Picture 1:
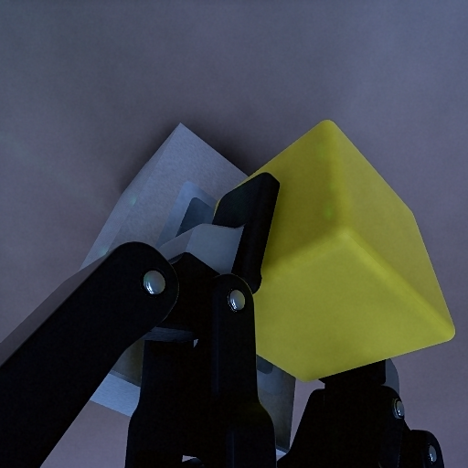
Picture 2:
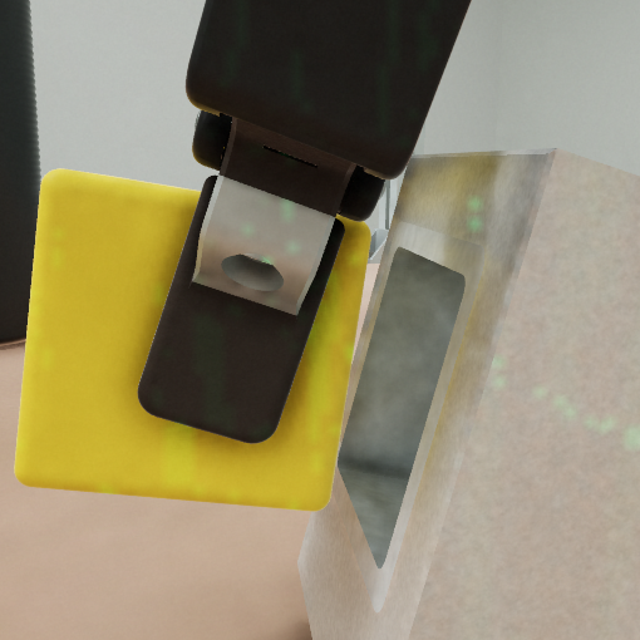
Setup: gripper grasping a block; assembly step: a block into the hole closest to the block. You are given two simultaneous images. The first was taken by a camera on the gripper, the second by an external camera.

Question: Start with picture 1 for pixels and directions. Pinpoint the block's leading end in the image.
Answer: [256, 288]
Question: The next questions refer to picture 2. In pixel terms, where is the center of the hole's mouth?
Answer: [389, 387]
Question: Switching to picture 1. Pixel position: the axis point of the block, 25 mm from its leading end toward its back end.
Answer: [314, 258]
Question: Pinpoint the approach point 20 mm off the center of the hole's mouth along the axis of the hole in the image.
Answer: [266, 260]
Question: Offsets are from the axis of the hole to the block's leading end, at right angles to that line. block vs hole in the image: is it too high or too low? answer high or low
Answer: low
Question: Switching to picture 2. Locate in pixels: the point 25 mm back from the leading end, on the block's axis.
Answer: [209, 329]
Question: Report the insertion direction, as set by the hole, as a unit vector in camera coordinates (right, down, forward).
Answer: [0.93, 0.22, 0.30]
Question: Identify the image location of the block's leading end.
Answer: [340, 346]
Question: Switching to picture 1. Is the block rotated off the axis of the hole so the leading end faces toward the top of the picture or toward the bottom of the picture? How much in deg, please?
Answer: 0°
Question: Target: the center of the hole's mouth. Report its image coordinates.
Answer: [230, 280]
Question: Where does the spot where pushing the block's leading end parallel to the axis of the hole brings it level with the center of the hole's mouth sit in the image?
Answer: [237, 297]
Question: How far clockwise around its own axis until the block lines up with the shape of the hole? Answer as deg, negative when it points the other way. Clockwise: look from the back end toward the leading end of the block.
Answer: 2
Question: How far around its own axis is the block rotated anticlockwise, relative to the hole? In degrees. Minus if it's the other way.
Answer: 2
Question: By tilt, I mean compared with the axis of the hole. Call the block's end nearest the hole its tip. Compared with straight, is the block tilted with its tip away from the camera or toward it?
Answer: It's tilted with its tip toward the camera.
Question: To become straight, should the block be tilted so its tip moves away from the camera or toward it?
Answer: It should be tilted so its tip moves away from the camera.
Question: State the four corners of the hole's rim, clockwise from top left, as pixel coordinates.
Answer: [193, 194], [287, 262], [271, 377], [145, 308]
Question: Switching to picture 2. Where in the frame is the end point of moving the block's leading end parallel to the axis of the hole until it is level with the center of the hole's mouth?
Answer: [391, 358]
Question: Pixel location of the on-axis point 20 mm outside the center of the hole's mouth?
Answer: [289, 365]
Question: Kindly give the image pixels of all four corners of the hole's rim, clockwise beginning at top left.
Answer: [396, 245], [468, 277], [380, 575], [336, 463]
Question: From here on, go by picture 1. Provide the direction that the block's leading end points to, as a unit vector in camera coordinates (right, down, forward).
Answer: [-0.69, 0.46, 0.56]
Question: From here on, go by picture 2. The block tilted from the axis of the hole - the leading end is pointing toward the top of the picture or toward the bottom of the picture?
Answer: up
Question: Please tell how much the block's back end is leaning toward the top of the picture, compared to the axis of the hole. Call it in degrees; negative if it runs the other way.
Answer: -5
